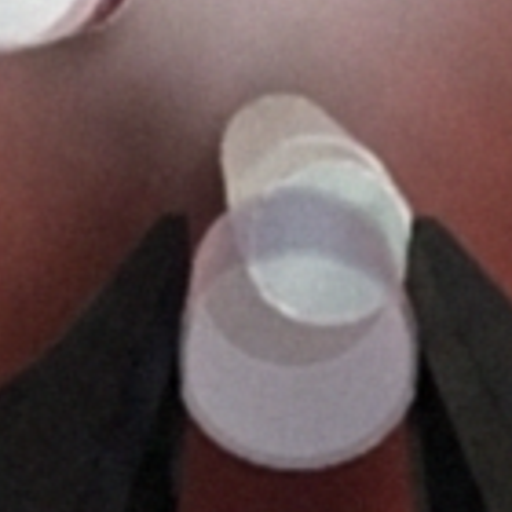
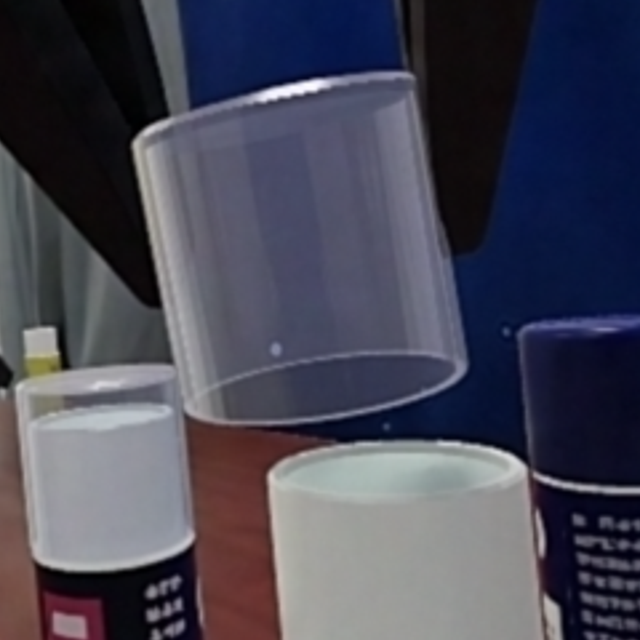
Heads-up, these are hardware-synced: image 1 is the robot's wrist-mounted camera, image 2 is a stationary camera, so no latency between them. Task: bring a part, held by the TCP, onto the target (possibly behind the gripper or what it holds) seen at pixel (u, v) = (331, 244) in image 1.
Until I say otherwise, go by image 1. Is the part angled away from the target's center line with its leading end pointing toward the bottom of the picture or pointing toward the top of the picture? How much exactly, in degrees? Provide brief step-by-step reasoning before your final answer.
Leading end at (295,282)
20 mm back along its center line: (298,348)
If it were straight, that would be at (311,330)
The difference has a component of 17.3 px toward the bottom of the picture
At about 8.89 px/mm, that's 17.3 / 8.89 = 1.9 mm
Its back end leans asin(1.9 / 20) = 5° that way, so its leading end points toward the top of the picture
Answer: Up, 5°
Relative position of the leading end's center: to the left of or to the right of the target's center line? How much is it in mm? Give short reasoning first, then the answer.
Leading end at (295,282), target at (331,244)
Gap along the axis ≈ 8.2 mm
Pushed straight on, it lands at (289,266)
Its miss has a component of 41.3 px left
Scale that way ≈ 7.62 px/mm
Offset = 41.3 / 7.62 = 5.4 mm
Answer: Left, 5.4 mm
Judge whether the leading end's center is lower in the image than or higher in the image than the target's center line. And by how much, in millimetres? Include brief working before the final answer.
Leading end at (295,282), target at (331,244)
Gap along the axis ≈ 8.2 mm
Pushed straight on, it lands at (289,266)
Its miss has a component of 21.3 px toward the bottom of the picture
Scale that way ≈ 7.38 px/mm
Offset = 21.3 / 7.38 = 2.9 mm
Answer: Lower, 2.9 mm
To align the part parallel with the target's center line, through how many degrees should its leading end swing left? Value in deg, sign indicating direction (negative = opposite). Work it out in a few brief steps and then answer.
Leading end at (295,282)
20 mm back along its center line: (298,348)
If it were straight, that would be at (311,330)
The difference has a component of 13.5 px left
At about 9.45 px/mm, that's 13.5 / 9.45 = 1.4 mm
Its back end leans asin(1.4 / 20) = 4° that way, so its leading end points right
Answer: 4
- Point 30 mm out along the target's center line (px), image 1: (366,308)
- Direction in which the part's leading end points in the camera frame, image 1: [0.02, -0.10, 1.00]
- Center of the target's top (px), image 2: (391,465)
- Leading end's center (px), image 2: (319,383)
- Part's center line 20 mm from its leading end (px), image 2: (280,164)
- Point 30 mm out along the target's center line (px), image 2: (360,139)
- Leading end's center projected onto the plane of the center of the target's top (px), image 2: (328,474)
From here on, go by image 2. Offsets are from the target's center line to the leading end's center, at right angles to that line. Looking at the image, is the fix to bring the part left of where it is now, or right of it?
The fix is to bring it right.
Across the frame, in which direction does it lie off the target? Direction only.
left
